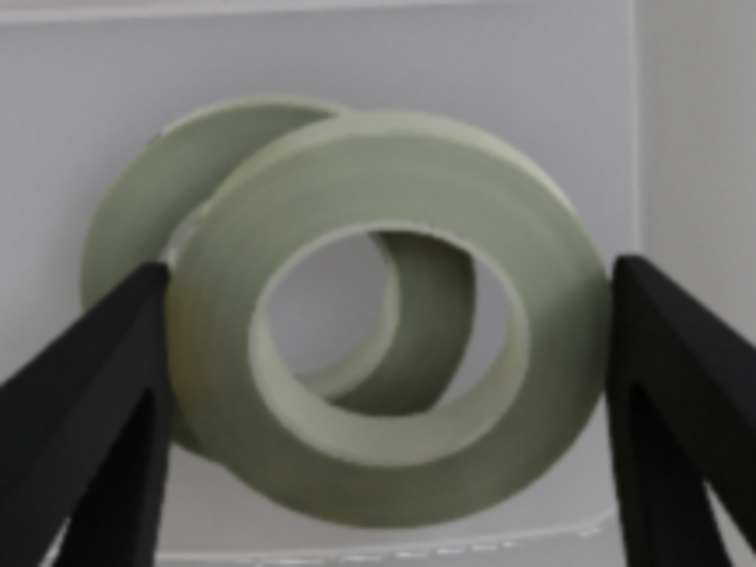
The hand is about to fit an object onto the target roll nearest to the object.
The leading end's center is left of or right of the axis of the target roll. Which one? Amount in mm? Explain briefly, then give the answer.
Leading end at [388, 314], target roll at [276, 300]
Gap along the axis ≈ 6.8 mm
Pushed straight on, it lands at [384, 297]
Its miss has a component of 108.1 px right
Scale that way ≈ 7.79 px/mm
Offset = 108.1 / 7.79 = 13.9 mm
Answer: 13.9 mm right
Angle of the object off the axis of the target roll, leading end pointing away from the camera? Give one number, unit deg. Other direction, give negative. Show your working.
Leading end at [388, 314]
10 mm back along its center line: [389, 350]
If it were straight, that would be at [395, 343]
The difference has a component of 6.7 px farther from the camera
At about 8.06 px/mm, that's 6.7 / 8.06 = 0.8 mm
Its tail end leans asin(0.8 / 10) = 5° that way, so its leading end points closer to the camera
Answer: -5
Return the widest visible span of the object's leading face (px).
419
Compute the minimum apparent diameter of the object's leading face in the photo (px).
375
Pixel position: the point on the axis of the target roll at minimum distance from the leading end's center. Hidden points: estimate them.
[274, 318]
